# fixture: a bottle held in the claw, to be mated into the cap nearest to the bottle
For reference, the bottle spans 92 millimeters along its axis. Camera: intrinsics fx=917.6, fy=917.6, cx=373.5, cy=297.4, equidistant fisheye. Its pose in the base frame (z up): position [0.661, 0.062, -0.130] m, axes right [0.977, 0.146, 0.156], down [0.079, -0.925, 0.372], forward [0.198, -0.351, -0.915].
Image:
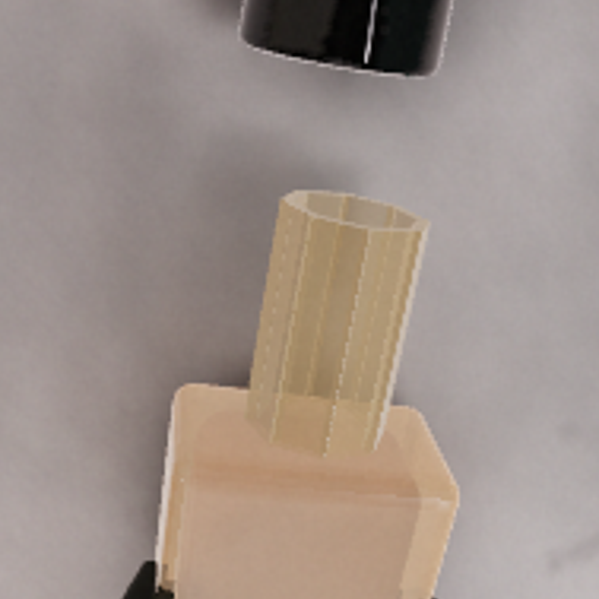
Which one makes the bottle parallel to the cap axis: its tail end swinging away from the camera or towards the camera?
away
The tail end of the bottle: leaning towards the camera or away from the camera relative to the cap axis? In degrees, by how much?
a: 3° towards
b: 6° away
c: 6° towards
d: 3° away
a
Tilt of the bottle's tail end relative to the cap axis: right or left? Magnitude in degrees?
left, 1°
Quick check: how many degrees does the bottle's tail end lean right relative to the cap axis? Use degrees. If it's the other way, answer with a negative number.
-1
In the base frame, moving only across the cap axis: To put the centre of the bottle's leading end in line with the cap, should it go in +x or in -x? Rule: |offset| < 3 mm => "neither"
-x
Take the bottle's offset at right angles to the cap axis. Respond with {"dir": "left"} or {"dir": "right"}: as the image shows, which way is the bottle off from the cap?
{"dir": "right"}
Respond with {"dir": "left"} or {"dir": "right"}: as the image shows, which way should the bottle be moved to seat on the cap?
{"dir": "left"}
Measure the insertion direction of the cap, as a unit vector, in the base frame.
[0.04, 1.00, 0.00]
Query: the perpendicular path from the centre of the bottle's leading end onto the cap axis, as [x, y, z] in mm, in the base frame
[-4.8, 0.2, -1.3]
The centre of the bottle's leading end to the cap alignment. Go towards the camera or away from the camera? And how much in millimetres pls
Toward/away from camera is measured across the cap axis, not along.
Can't tell exactly from this view: probably between 10.0 mm towards and 5.0 mm away. I'd look again from closer, or from another side.
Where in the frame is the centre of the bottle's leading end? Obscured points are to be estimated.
[356, 210]
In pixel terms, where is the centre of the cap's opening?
[337, 58]
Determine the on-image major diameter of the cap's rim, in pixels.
172 px
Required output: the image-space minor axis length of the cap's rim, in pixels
17 px
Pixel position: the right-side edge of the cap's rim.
[423, 73]
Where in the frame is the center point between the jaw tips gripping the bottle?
[287, 563]
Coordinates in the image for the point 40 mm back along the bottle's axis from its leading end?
[296, 521]
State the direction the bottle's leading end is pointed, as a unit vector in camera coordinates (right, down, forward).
[0.19, -0.93, -0.30]
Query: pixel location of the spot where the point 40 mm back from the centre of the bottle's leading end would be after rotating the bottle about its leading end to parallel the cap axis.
[301, 514]
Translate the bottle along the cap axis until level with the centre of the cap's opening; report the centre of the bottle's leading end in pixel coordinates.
[383, 66]
